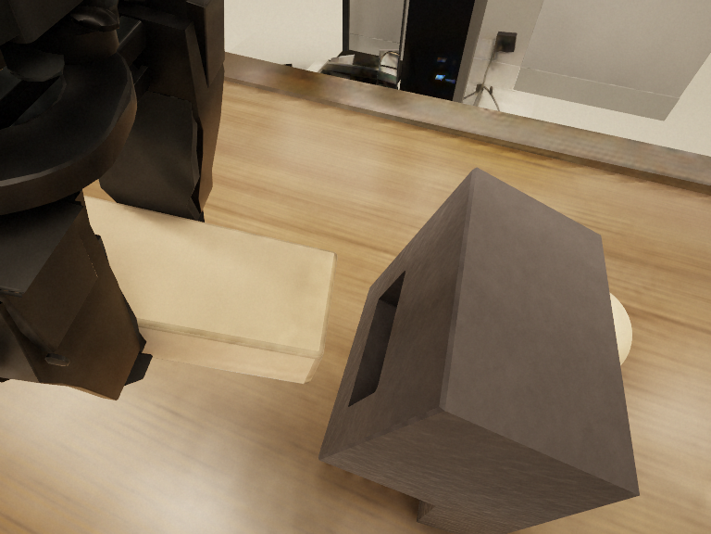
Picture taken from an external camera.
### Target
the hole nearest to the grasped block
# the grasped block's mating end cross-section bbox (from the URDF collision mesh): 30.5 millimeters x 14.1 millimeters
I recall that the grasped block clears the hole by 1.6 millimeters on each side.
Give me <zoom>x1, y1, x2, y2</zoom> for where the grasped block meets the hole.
<zoom>40, 90, 460, 510</zoom>
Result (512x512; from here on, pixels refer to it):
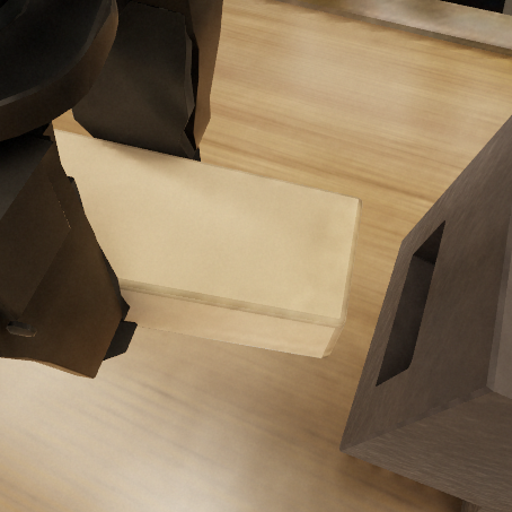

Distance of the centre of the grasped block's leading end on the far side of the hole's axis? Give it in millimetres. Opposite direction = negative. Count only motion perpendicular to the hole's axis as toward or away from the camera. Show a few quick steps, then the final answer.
Leading end at (350, 275), hole at (411, 300)
Gap along the axis ≈ 14.2 mm
Pushed straight in, it lands at (414, 303)
Its miss has a component of 3.7 px towards the camera
Scale that way ≈ 1.35 px/mm
Offset = 3.7 / 1.35 = 2.7 mm
So: -2.7

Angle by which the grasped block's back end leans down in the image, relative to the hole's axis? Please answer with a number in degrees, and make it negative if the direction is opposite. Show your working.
Leading end at (350, 275)
30 mm back along its center line: (194, 243)
If it were straight, that would be at (206, 209)
The difference has a component of 35.3 px down in the image
At about 5.42 px/mm, that's 35.3 / 5.42 = 6.5 mm
Its back end leans asin(6.5 / 30) = 13° that way, so its leading end points up in the image
So: 13

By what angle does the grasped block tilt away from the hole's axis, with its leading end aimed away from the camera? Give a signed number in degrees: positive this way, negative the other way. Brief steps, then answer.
If it were straight, the grasped block would be seen about 82° from end-on
It's seen about 84° from end-on
Its back end leans 84 - 82 = 2° away from the camera, so its leading end points towards the camera
So: -2

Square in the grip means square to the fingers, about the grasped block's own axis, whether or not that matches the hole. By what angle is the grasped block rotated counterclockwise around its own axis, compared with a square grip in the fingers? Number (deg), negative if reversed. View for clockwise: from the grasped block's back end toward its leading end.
6

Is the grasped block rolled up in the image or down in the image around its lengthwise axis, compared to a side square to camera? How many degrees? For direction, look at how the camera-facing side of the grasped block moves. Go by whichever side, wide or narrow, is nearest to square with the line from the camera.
up, 35 degrees

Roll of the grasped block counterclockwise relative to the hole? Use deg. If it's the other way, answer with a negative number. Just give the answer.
8
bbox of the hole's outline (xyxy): [374, 218, 446, 388]
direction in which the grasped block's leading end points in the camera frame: [0.96, 0.22, 0.15]
